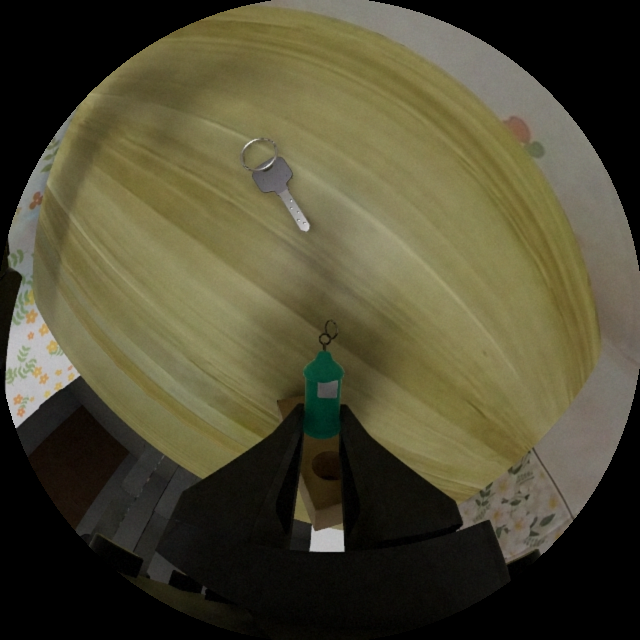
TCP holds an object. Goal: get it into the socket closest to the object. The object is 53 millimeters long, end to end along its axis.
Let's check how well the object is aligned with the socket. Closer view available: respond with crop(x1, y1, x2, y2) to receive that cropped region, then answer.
crop(240, 270, 480, 510)
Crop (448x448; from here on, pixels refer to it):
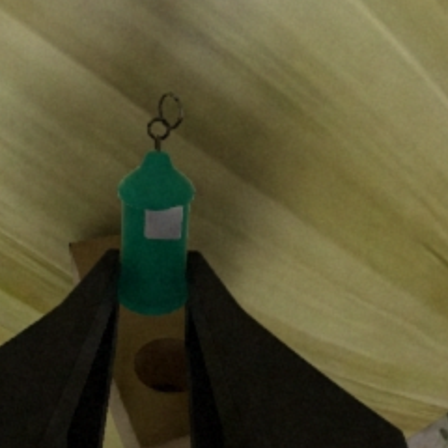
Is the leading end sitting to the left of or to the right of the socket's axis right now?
Left
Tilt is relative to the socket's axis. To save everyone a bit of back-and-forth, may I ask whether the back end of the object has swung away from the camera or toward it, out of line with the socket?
Away
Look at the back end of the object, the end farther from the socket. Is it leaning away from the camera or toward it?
Away
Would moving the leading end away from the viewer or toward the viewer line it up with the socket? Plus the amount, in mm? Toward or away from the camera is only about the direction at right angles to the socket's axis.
1 mm away
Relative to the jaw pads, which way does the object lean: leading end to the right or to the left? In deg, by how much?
0°
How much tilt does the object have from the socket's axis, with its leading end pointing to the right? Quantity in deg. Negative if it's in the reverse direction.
+1
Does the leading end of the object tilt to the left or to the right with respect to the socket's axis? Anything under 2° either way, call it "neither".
neither
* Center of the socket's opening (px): (170, 364)
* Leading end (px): (152, 293)
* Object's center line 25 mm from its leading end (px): (155, 210)
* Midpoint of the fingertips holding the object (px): (153, 266)
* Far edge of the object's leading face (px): (154, 273)
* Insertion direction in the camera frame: [-0.03, 0.95, 0.32]
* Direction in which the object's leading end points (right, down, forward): [-0.03, 0.98, 0.18]
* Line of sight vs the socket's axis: 34°
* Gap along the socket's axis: 35 mm
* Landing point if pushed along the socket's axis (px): (148, 365)
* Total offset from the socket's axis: 7 mm
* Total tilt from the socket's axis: 8°
